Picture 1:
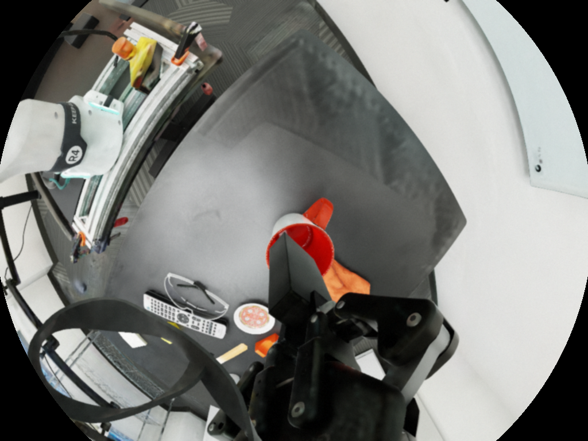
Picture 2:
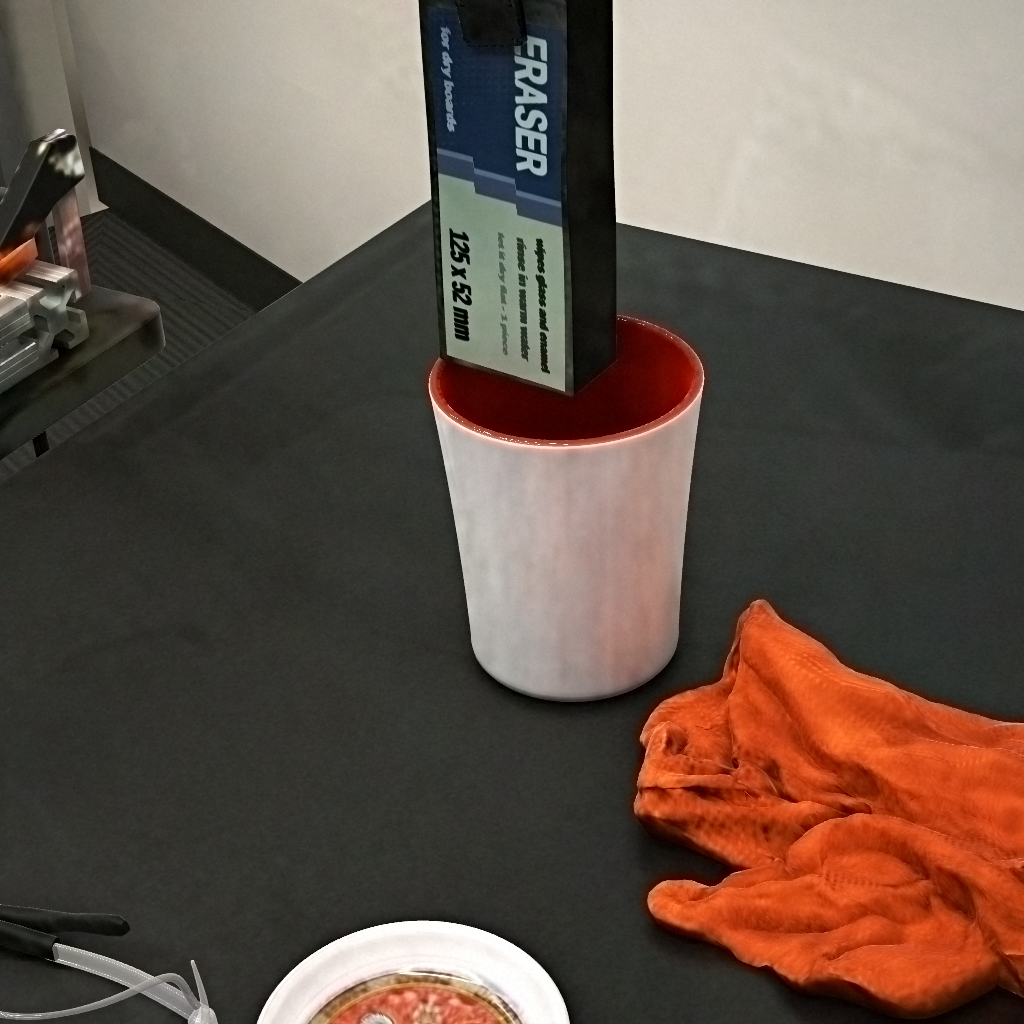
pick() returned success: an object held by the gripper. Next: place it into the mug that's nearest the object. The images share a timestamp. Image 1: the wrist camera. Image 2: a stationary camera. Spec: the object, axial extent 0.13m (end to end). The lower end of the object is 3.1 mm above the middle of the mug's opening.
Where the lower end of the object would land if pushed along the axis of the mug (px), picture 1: [291, 252]
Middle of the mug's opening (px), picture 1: [300, 257]
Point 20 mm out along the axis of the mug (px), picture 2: [563, 318]

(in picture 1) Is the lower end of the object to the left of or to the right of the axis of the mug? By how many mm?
Left, 9.7 mm

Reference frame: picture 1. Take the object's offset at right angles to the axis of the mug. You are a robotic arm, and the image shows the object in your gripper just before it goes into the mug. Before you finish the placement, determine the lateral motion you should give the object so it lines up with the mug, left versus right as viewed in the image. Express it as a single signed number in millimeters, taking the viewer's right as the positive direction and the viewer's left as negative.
+9.7 mm
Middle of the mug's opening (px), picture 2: [565, 373]
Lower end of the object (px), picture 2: [527, 359]
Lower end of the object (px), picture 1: [291, 253]
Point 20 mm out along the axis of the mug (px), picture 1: [302, 263]
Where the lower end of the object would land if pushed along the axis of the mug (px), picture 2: [527, 368]

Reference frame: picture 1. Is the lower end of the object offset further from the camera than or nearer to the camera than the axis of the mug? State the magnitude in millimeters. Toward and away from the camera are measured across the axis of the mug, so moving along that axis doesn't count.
Nearer, 9.1 mm

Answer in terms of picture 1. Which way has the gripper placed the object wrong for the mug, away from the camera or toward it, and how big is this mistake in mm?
Toward the camera, 9.1 mm.

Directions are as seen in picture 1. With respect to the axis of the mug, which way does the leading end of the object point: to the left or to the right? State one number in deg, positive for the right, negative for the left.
0
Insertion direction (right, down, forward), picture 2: [0.05, 0.84, 0.55]
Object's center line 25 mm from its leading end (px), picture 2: [524, 291]
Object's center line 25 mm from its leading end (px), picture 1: [293, 261]
